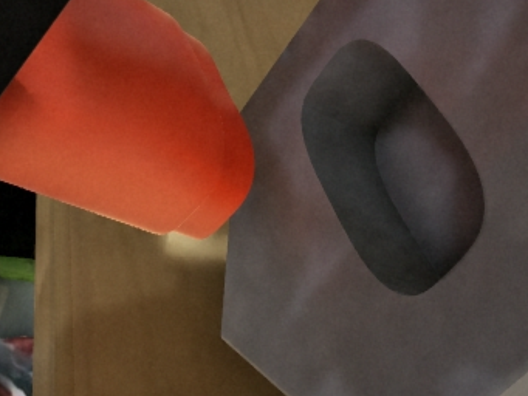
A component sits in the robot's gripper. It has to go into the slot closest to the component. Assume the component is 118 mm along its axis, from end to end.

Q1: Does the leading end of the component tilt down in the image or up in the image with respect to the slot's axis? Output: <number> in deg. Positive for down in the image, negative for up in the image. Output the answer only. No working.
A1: 5
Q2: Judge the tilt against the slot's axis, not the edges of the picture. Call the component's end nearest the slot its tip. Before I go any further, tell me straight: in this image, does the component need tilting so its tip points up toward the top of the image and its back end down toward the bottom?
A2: Yes
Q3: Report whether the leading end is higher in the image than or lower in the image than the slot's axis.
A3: Lower
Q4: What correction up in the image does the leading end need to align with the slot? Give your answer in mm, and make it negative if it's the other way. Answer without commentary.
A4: 6.9
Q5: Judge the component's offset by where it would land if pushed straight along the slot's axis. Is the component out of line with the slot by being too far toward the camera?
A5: No
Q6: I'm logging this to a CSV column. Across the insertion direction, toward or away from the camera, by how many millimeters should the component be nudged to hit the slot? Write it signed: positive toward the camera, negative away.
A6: 23.6
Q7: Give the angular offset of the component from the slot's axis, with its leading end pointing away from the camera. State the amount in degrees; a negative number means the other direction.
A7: 7
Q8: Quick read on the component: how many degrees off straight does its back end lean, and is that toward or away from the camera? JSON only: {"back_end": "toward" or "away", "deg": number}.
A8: {"back_end": "toward", "deg": 7}
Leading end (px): [191, 127]
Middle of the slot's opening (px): [375, 151]
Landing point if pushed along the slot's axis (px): [271, 158]
